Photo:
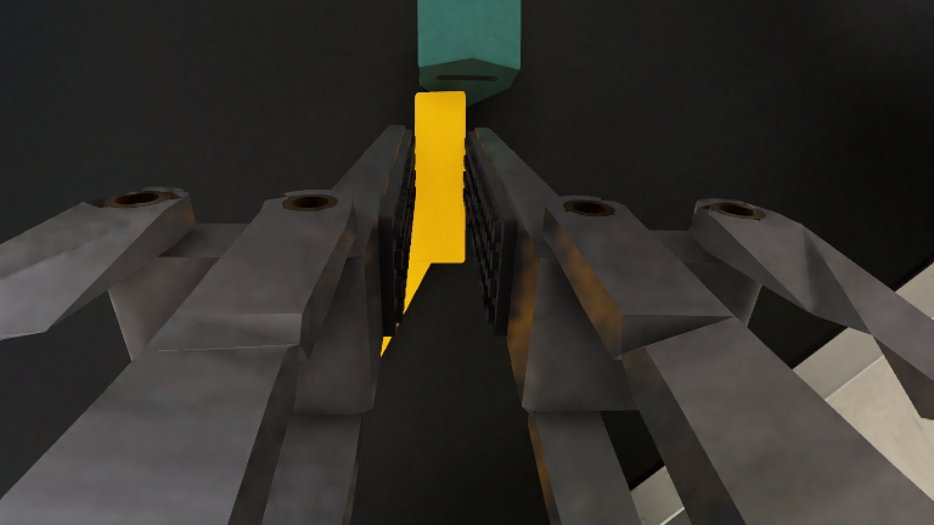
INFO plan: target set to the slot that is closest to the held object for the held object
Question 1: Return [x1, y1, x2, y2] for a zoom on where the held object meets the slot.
[330, 20, 590, 280]
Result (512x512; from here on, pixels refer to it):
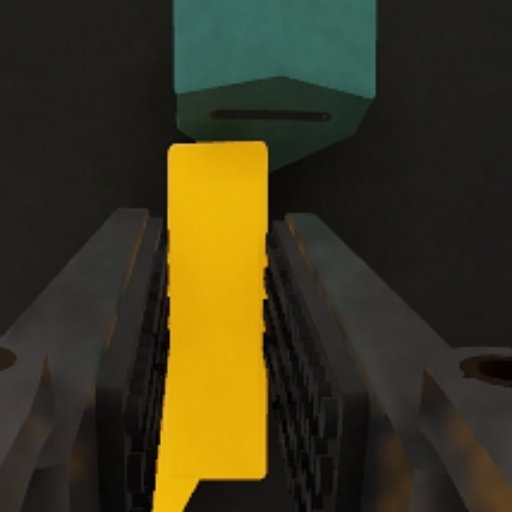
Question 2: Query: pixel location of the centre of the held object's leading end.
(217, 143)
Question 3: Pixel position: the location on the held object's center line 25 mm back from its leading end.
(216, 306)
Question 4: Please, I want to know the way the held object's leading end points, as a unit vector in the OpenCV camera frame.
[0.00, -1.00, 0.06]
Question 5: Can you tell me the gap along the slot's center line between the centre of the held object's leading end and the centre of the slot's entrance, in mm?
2
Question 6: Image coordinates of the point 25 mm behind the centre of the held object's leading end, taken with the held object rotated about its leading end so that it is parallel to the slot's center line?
(218, 310)
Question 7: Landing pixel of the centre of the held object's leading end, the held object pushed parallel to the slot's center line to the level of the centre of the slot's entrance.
(217, 130)
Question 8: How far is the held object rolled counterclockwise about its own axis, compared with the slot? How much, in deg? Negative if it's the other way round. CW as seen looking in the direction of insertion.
+9.3
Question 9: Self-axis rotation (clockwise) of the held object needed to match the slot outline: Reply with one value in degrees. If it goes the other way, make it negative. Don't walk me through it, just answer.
+9.3
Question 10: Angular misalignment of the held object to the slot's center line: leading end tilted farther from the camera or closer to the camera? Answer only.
Farther
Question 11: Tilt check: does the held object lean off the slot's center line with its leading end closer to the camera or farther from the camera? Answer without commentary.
Farther
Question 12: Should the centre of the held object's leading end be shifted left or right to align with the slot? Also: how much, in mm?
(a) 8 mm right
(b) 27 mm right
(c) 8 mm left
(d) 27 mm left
a
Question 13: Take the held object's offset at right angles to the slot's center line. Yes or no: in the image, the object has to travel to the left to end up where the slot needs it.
No
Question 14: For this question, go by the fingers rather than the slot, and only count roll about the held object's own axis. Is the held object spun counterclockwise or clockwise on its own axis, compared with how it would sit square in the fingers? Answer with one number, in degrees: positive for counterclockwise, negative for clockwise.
+9.4
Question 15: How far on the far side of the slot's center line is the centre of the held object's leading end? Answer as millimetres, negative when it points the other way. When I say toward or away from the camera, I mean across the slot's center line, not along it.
+7
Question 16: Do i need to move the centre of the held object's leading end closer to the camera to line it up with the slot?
Yes
